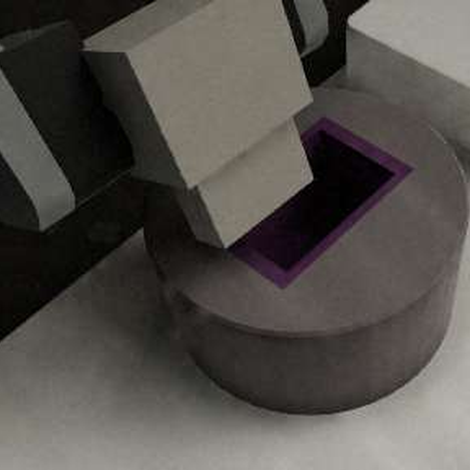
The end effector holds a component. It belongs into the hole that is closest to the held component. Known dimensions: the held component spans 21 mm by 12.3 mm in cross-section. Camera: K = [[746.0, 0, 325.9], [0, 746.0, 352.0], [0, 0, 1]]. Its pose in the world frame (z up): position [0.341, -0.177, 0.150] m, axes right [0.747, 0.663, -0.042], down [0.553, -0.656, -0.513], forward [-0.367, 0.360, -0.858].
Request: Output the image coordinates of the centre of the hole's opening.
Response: x=304, y=196

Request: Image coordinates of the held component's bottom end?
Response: x=251, y=207

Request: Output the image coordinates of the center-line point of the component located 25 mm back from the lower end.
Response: x=172, y=16

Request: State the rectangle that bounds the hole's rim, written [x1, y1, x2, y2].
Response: [211, 129, 395, 272]

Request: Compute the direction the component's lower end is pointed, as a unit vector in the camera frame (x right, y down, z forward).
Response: [0.29, 0.73, 0.62]

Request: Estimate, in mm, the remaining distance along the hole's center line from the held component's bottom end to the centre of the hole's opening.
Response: 7 mm

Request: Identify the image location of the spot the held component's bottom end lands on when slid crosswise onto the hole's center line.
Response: x=301, y=160

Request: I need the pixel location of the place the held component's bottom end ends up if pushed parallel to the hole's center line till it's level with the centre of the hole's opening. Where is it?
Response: x=258, y=242

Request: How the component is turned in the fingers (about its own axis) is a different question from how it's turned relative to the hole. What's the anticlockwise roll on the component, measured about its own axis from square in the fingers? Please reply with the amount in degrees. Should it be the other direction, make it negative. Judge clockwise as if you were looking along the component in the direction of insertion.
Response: 0

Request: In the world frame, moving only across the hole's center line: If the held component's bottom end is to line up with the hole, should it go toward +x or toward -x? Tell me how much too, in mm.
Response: -x, 1 mm

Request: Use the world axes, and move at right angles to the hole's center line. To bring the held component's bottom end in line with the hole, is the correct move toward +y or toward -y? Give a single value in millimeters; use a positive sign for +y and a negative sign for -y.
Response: +11

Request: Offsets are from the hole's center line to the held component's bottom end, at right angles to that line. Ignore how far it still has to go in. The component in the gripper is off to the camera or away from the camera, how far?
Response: To the camera, 7 mm.

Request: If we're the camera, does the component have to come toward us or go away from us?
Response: away from us

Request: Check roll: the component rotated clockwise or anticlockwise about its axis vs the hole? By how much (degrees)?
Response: anticlockwise, 1 deg

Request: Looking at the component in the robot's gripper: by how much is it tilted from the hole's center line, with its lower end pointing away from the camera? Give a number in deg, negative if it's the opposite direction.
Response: -20

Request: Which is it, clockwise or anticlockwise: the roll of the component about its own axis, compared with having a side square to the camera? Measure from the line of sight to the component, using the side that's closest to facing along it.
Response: anticlockwise

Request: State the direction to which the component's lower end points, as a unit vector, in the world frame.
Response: [0.39, -0.07, -0.92]

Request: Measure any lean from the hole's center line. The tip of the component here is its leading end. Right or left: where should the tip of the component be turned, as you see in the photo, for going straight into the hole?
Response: left

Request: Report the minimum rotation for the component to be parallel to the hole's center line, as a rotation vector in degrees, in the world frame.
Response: [4, 23, 0]
